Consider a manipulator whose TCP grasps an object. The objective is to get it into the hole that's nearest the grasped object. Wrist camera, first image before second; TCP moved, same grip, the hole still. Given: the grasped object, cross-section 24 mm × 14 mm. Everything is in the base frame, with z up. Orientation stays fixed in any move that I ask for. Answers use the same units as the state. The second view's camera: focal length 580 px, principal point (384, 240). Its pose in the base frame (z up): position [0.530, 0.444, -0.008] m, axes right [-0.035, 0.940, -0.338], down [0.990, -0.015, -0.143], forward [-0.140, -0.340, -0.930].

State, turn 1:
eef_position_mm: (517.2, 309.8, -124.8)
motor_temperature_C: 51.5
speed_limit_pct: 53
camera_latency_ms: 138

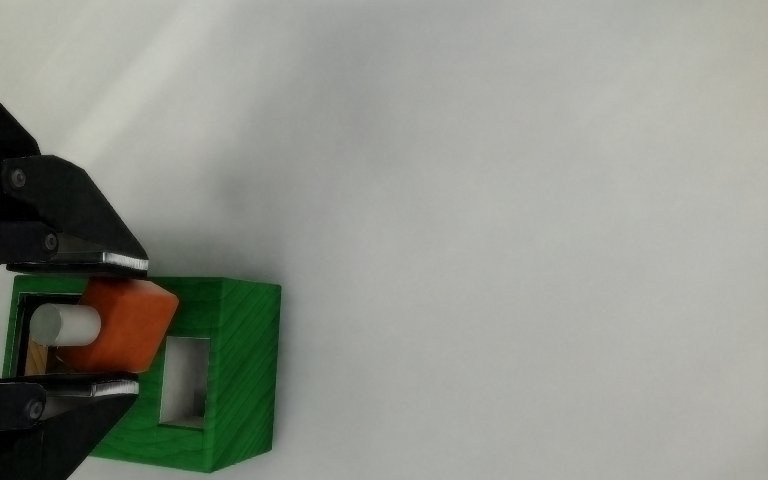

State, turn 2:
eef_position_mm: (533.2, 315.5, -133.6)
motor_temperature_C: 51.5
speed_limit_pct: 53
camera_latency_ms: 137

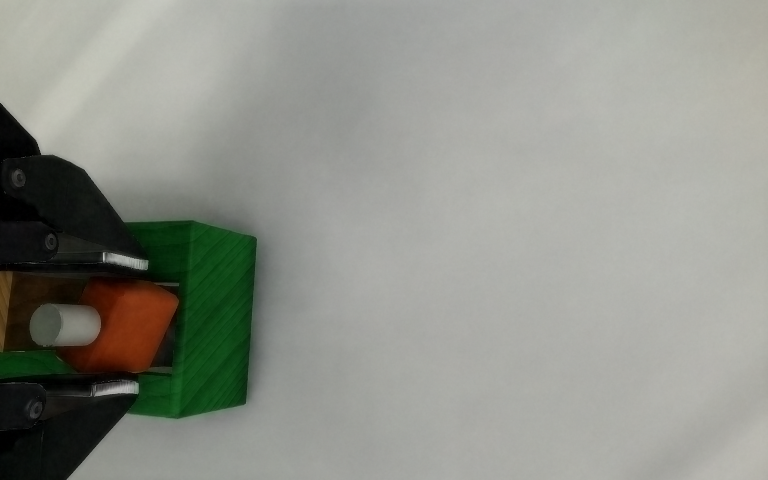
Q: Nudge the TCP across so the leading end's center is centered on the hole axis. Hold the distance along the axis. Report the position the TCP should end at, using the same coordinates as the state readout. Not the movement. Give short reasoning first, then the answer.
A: Now at (533.2, 315.5, -133.6)
Move by (0.0, -0.1, 0.0)
x: 533.2 + 0.0 = 533.2
y: 315.5 - 0.1 = 315.4
z: -133.6 + 0.0 = -133.6
=> (533.2, 315.4, -133.6)
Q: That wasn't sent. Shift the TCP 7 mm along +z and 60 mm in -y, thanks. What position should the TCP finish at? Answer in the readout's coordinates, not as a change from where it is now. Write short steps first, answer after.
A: Now at (533.2, 315.5, -133.6)
Move by (0.0, -60.0, 7.0)
x: 533.2 + 0.0 = 533.2
y: 315.5 - 60.0 = 255.5
z: -133.6 + 7.0 = -126.6
=> (533.2, 255.5, -126.6)
